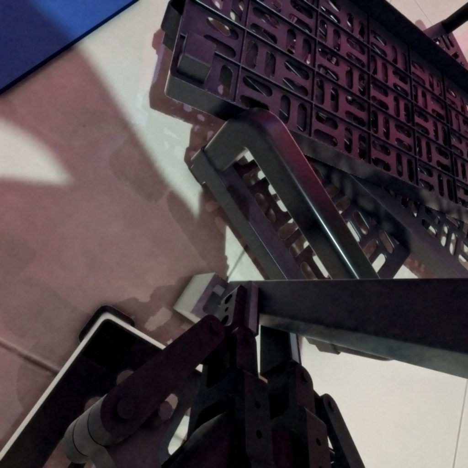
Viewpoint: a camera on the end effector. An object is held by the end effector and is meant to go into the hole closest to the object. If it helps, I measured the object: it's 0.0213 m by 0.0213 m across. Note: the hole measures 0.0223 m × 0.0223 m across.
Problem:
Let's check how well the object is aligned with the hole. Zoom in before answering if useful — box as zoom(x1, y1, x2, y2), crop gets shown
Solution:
zoom(160, 210, 300, 350)
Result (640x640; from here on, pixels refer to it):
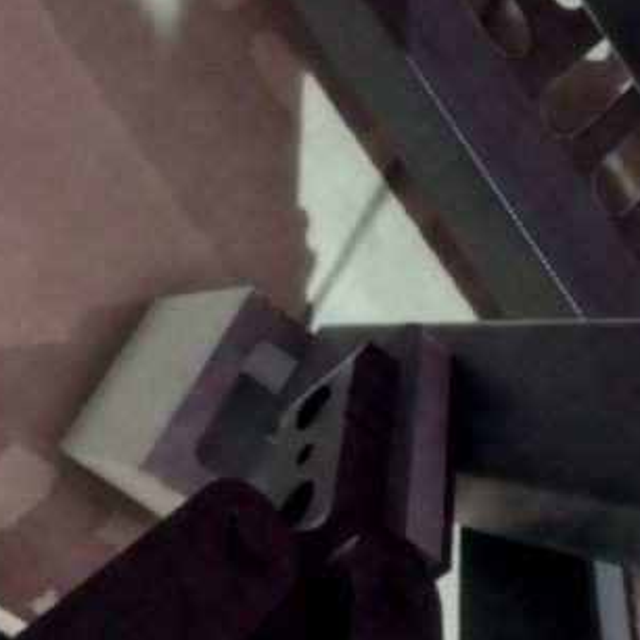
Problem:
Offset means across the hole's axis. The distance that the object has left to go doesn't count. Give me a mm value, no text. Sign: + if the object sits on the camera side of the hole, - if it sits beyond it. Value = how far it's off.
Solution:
-9.1
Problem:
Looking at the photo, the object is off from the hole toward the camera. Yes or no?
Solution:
No
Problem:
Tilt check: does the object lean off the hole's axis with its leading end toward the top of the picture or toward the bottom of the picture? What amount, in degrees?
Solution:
1 deg up
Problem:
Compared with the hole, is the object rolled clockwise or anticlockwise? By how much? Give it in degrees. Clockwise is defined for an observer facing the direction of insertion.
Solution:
0 deg
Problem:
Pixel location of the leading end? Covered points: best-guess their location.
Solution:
(339, 409)
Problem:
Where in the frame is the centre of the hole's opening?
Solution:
(279, 432)
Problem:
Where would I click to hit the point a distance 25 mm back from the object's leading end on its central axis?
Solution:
(413, 418)
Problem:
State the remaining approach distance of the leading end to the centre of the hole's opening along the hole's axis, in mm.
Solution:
2.3 mm
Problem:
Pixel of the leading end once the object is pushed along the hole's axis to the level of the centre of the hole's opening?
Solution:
(333, 408)
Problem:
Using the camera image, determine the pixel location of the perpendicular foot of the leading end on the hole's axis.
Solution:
(285, 433)
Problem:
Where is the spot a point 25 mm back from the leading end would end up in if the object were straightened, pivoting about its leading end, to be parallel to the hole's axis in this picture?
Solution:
(414, 415)
